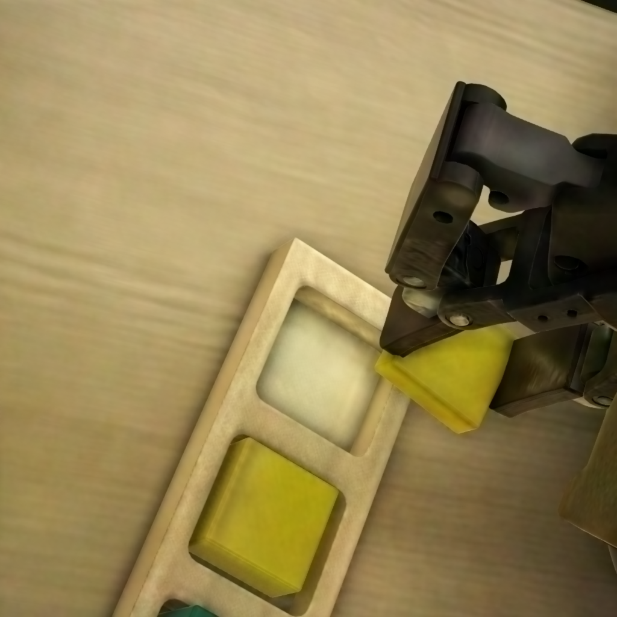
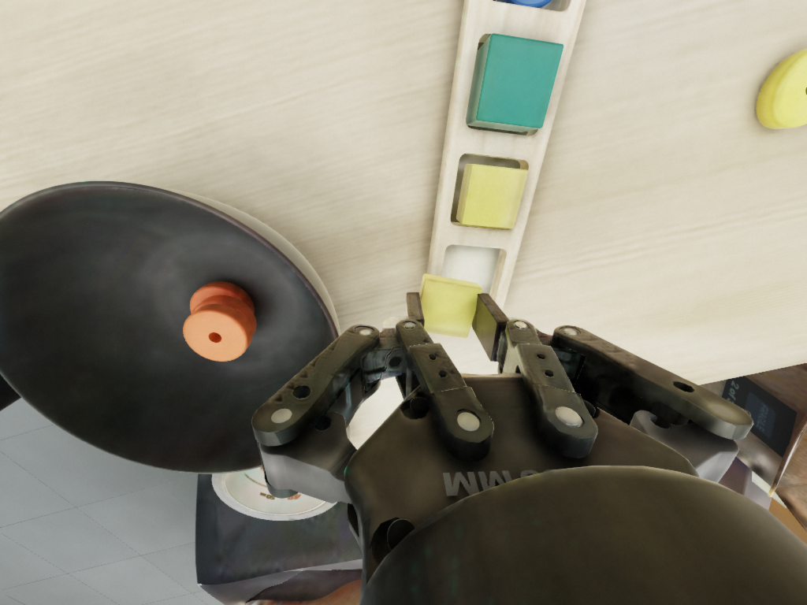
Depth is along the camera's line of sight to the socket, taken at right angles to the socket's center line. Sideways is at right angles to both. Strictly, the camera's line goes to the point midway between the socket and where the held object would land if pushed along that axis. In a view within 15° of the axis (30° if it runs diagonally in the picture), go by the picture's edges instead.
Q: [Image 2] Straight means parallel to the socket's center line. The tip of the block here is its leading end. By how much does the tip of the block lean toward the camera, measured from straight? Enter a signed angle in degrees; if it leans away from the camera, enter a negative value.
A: -2°
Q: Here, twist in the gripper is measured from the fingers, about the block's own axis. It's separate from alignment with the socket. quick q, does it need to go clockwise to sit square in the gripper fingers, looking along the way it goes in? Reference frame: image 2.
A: no
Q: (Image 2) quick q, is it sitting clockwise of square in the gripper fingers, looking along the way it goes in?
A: yes
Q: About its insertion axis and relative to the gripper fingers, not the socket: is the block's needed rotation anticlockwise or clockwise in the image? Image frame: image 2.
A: anticlockwise
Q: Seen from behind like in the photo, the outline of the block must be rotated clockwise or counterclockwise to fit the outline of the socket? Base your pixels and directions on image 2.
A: counterclockwise
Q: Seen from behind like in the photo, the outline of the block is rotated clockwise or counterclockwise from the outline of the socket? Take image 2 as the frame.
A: clockwise
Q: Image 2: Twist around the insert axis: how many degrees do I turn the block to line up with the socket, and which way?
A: 6°, counterclockwise
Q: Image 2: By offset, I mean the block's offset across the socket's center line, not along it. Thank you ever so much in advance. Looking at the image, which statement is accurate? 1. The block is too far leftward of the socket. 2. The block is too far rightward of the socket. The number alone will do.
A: 1
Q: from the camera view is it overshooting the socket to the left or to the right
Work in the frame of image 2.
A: to the left
